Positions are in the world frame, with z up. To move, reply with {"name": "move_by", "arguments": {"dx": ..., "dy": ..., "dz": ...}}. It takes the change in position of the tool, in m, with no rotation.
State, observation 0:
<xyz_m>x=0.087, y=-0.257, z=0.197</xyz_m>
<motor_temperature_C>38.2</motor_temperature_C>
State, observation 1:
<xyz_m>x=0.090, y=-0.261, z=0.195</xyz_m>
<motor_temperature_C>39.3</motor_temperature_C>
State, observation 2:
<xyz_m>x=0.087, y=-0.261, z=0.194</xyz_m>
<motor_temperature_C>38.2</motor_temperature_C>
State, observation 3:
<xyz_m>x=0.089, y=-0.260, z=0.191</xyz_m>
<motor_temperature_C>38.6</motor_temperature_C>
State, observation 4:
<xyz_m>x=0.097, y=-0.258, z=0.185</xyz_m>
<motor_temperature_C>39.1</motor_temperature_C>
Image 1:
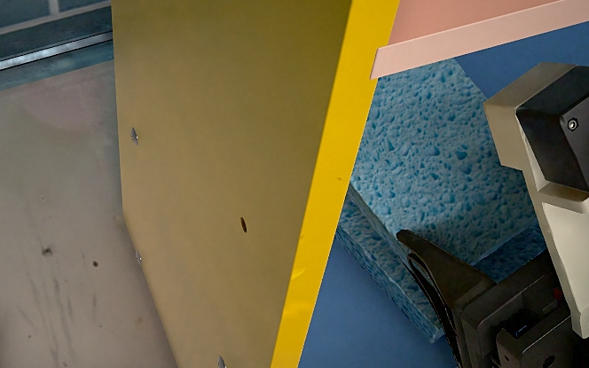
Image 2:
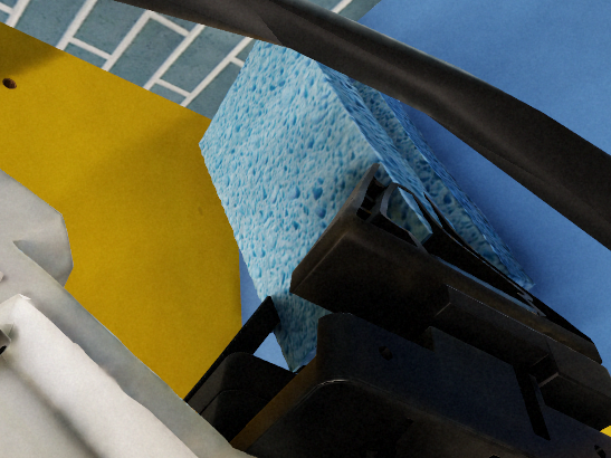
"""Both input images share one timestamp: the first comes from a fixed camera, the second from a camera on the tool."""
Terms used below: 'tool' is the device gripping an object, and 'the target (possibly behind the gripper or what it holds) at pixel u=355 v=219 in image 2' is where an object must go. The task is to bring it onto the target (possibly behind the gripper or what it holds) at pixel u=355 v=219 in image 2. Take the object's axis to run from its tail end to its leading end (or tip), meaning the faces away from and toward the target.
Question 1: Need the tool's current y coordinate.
-0.258 m
